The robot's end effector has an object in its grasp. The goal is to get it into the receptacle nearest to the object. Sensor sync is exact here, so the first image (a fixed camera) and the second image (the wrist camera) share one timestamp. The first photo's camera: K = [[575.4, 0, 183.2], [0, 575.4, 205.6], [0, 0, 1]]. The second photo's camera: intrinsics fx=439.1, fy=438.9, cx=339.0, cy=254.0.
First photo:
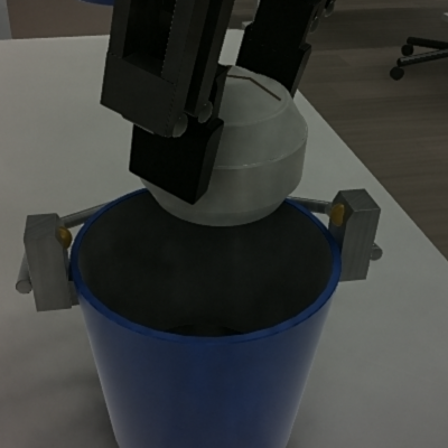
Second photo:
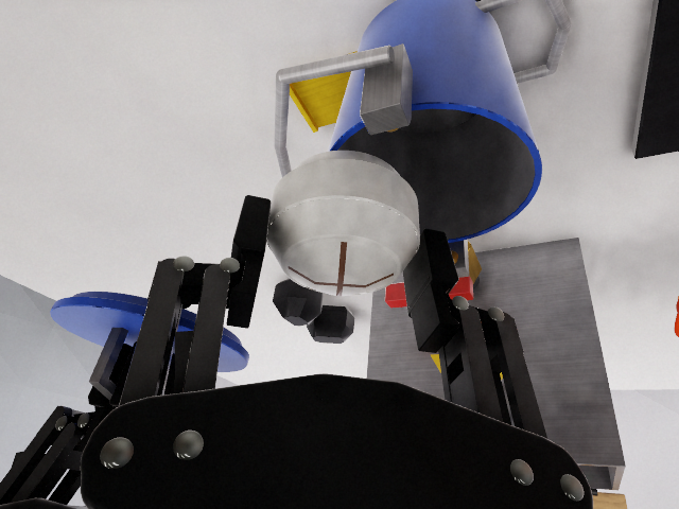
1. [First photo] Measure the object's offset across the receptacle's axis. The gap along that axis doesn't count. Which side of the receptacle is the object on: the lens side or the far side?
the far side
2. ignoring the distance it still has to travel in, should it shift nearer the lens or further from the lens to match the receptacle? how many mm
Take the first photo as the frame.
nearer the lens, 25 mm
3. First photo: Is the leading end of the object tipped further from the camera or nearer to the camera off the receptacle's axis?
Further
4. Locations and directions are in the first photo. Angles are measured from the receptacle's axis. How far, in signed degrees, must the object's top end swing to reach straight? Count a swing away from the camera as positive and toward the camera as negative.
+3°
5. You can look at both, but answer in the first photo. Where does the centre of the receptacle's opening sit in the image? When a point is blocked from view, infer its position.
[204, 245]
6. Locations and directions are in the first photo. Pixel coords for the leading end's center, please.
[218, 188]
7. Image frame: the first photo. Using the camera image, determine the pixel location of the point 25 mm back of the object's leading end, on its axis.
[221, 108]
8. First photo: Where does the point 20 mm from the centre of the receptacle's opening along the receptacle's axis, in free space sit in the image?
[206, 174]
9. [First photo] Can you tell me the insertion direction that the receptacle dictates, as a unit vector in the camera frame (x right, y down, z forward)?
[0.00, 0.84, 0.54]
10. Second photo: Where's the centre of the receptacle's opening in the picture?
[426, 188]
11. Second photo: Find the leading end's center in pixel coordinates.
[345, 190]
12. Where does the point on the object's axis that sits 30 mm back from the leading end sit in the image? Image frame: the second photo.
[340, 272]
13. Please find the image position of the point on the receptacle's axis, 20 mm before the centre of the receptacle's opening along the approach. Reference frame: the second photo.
[426, 242]
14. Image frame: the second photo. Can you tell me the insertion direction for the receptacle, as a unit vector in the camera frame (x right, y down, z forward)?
[0.10, -0.86, 0.51]
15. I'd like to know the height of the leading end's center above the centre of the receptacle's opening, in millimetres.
1 mm
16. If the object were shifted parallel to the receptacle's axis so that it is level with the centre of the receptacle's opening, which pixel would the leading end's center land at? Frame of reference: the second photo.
[345, 186]
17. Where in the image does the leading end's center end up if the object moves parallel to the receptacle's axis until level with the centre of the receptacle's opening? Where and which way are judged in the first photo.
[218, 193]
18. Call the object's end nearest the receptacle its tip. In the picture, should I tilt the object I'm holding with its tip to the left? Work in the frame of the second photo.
No
